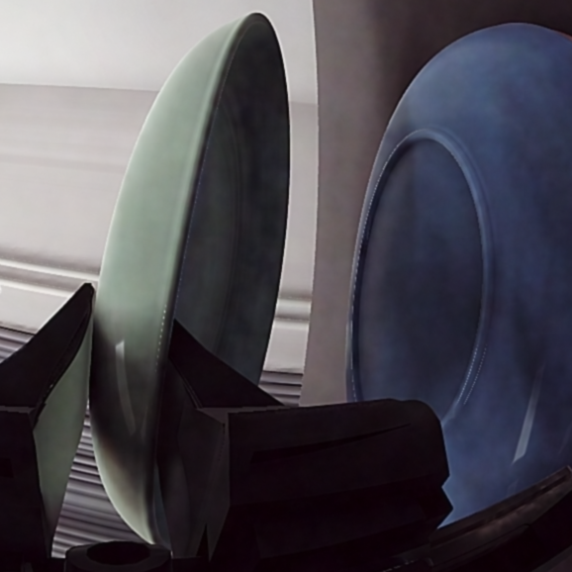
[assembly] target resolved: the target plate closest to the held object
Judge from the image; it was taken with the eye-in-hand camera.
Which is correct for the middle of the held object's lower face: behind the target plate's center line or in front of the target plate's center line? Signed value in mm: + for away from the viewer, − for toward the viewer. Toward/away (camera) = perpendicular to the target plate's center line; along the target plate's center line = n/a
12.2

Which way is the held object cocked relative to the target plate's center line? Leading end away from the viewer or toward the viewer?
Toward

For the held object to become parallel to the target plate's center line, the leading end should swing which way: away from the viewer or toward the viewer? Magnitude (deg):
14 degrees away

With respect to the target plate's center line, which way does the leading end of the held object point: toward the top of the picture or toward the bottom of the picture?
Down
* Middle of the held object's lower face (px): (255, 288)
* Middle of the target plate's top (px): (399, 294)
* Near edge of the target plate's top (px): (485, 294)
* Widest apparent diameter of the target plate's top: 330 px
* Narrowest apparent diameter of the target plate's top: 131 px
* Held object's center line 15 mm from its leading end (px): (217, 283)
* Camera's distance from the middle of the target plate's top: 18.3 cm
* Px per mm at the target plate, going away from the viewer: 1.0
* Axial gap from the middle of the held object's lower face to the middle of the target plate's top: 53.1 mm
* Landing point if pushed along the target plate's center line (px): (387, 295)
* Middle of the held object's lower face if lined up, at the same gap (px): (259, 287)
